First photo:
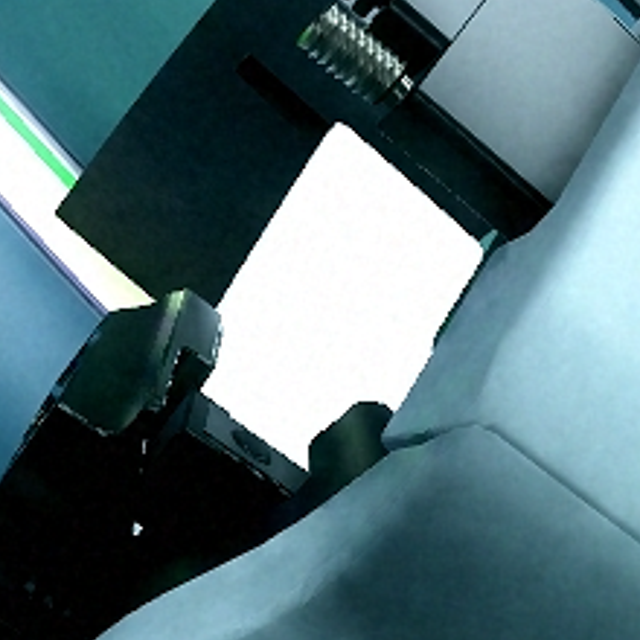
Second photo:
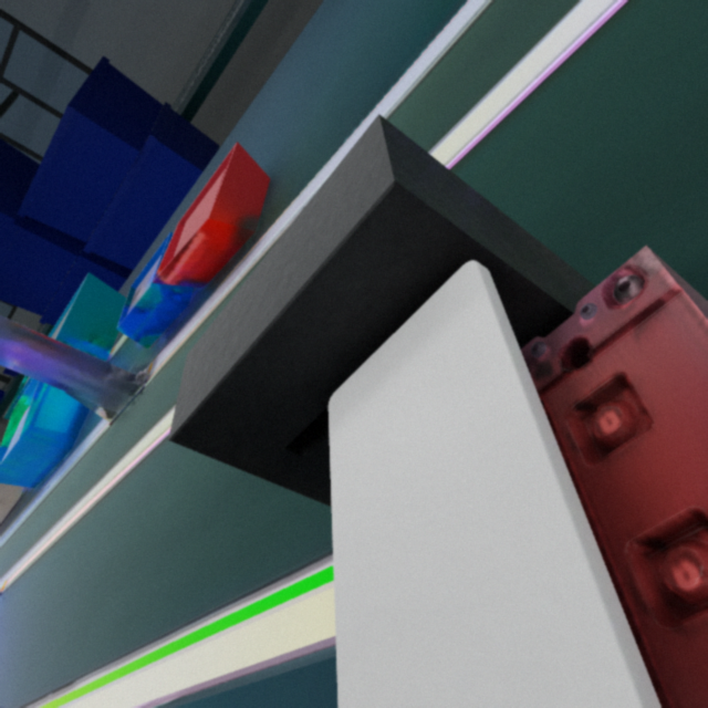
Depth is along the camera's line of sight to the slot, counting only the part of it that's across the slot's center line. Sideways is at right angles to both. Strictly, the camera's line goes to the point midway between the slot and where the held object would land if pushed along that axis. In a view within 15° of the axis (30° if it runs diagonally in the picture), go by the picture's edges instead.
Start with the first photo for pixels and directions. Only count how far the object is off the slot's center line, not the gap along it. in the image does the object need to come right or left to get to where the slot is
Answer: left

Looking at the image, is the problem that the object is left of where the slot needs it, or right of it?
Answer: It's right of it.

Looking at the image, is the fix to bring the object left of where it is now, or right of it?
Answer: The fix is to bring it left.
